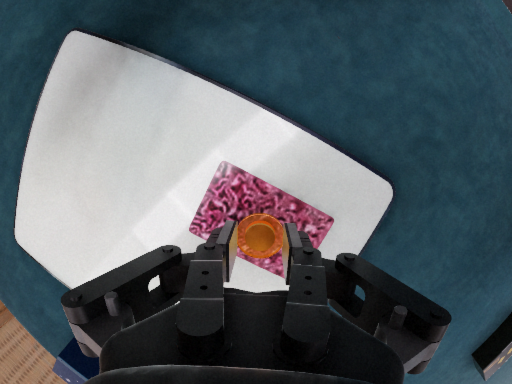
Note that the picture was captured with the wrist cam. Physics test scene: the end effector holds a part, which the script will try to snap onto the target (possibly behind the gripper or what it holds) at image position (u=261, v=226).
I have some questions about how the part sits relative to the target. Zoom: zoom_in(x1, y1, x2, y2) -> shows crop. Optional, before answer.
zoom_in(120, 124, 380, 384)
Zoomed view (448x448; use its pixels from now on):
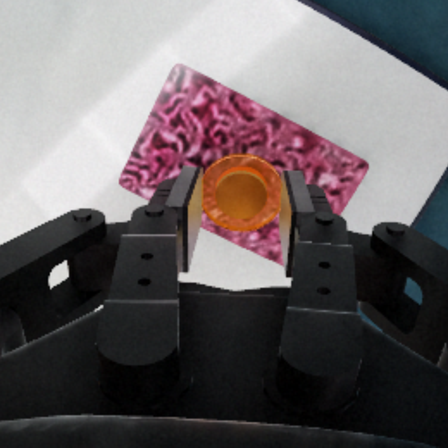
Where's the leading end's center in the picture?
(241, 190)
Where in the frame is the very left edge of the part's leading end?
(200, 188)
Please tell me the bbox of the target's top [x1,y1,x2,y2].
[115, 59, 372, 274]
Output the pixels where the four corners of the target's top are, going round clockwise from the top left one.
(175, 59), (372, 163), (301, 274), (115, 184)
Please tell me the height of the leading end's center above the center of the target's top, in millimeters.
17.2 mm
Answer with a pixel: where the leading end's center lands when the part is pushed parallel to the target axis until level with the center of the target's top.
(242, 174)
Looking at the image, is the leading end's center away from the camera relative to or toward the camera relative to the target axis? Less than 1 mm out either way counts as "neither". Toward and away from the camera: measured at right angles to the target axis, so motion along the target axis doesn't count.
neither
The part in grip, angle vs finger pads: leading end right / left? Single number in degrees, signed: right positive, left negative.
-0.3
